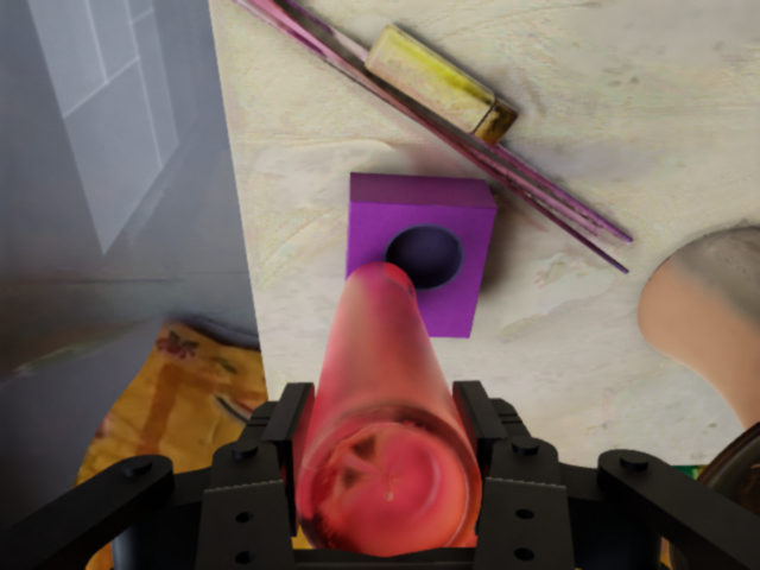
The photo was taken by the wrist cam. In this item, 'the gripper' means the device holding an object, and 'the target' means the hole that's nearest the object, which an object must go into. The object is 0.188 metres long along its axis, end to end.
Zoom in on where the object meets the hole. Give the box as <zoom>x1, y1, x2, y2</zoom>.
<zoom>160, 110, 600, 550</zoom>
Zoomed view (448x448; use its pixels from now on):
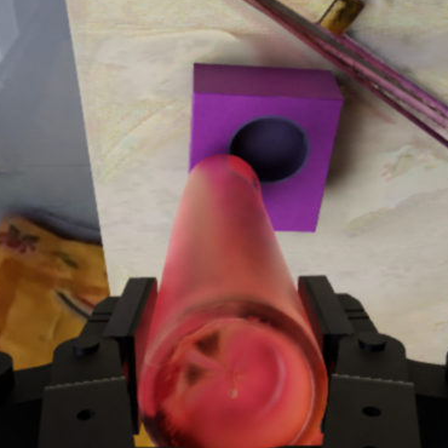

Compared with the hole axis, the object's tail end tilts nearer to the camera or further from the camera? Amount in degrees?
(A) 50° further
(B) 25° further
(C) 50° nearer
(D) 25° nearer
D

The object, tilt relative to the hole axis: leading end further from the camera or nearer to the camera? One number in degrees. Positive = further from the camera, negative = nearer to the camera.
25

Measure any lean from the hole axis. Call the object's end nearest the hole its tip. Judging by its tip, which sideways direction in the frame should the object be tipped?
Right

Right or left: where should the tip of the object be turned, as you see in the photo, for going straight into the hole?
right

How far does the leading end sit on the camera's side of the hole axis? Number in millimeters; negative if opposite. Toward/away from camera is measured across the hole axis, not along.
-14

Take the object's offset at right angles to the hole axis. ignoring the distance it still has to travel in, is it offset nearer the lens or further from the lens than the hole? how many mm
further from the lens, 14 mm

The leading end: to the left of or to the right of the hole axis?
Left

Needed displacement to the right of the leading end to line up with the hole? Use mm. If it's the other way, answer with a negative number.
25

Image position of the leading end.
x=222, y=189

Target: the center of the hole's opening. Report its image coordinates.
x=268, y=151

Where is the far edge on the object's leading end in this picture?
x=228, y=225

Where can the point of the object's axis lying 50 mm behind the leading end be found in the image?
x=224, y=213

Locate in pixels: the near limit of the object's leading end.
x=217, y=153

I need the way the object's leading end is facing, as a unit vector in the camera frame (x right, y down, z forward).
[-0.02, -0.18, 0.98]

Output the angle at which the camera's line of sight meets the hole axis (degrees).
33°

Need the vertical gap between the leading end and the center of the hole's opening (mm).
8 mm

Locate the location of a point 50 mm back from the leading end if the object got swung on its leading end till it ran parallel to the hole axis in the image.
x=227, y=258

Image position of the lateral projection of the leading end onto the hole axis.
x=270, y=160

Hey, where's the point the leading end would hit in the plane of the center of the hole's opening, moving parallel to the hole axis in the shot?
x=222, y=180
